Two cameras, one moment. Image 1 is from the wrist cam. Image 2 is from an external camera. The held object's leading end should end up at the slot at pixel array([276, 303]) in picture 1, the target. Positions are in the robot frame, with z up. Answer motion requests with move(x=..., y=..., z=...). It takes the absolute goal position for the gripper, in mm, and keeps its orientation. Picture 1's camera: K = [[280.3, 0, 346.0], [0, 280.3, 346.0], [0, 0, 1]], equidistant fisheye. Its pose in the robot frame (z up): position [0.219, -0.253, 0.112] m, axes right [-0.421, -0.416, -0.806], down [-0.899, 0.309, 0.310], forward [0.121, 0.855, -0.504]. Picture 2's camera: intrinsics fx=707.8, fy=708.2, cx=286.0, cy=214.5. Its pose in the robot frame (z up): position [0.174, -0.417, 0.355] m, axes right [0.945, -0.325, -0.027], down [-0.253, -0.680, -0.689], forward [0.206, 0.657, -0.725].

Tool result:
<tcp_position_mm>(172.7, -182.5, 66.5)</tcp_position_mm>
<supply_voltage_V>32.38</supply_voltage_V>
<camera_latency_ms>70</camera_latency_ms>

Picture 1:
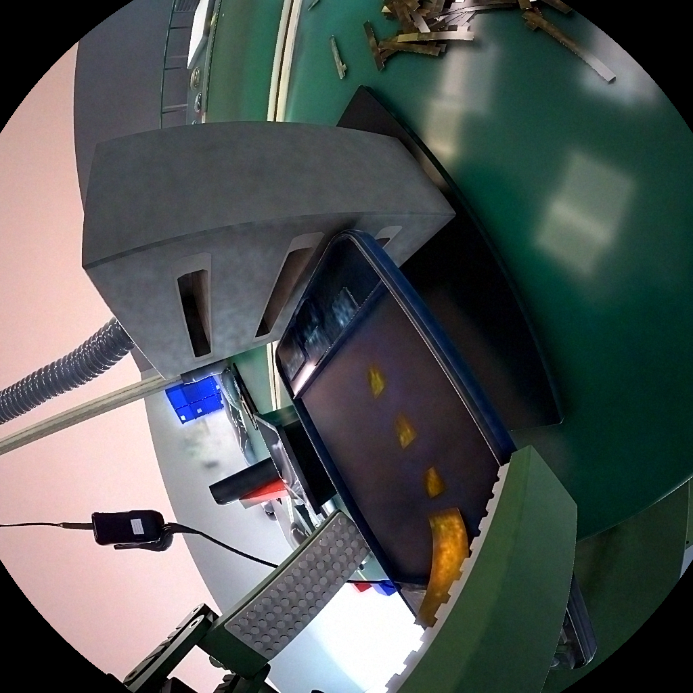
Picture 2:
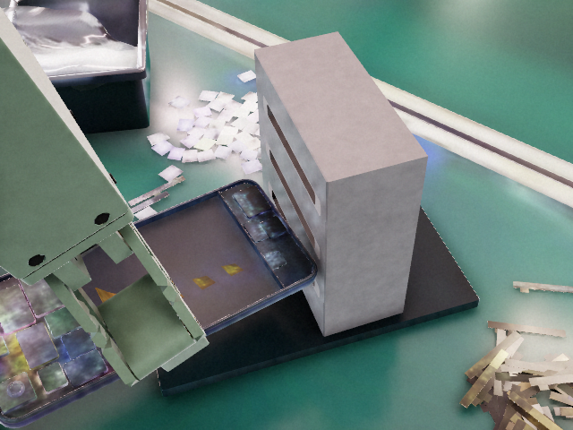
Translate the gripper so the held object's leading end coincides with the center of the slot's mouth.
move(x=180.6, y=-167.6, z=71.7)
